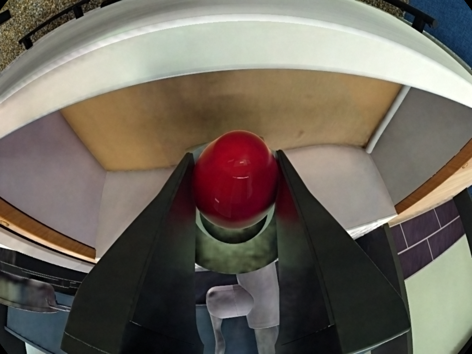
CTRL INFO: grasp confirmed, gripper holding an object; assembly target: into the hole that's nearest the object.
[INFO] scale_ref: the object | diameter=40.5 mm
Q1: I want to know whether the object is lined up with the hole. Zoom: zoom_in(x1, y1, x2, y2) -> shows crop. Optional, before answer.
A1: zoom_in(150, 120, 310, 280)
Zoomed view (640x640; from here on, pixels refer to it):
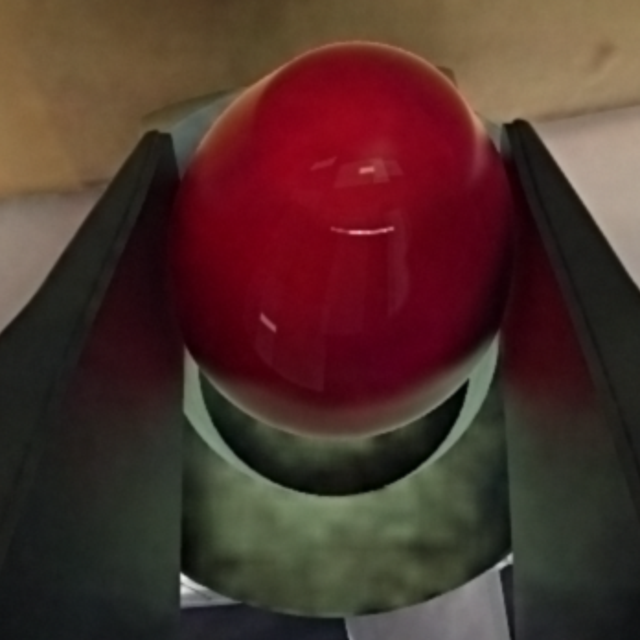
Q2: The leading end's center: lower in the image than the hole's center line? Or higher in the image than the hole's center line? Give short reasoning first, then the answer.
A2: Leading end at (334,283), hole at (330,324)
Gap along the axis ≈ 4.9 mm
Pushed straight in, it lands at (335,293)
Its miss has a component of 31.6 px up in the image
Scale that way ≈ 7.42 px/mm
Offset = 31.6 / 7.42 = 4.3 mm
So: higher
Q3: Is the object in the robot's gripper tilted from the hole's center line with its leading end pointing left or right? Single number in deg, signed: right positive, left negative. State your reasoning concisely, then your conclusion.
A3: Leading end at (334,283)
30 mm back along its center line: (357,173)
If it were straight, that would be at (329,195)
The difference has a component of 28.0 px right
At about 11.02 px/mm, that's 28.0 / 11.02 = 2.5 mm
Its rear end leans asin(2.5 / 30) = 5° that way, so its leading end points left
So: -5
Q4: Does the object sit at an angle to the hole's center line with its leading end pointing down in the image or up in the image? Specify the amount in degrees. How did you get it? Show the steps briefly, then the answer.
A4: Leading end at (334,283)
30 mm back along its center line: (357,173)
If it were straight, that would be at (329,195)
The difference has a component of 22.7 px up in the image
At about 10.22 px/mm, that's 22.7 / 10.22 = 2.2 mm
Its rear end leans asin(2.2 / 30) = 4° that way, so its leading end points down in the image
So: down, 4 degrees
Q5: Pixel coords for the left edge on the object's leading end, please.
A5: (176,278)
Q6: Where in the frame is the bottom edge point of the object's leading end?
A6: (335,441)
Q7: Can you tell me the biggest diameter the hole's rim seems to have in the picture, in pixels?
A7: 336 px
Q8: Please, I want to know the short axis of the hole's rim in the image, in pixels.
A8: 325 px
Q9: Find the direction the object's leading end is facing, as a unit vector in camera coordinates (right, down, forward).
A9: [-0.08, 0.40, 0.91]
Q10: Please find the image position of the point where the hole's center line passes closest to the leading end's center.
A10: (329,316)
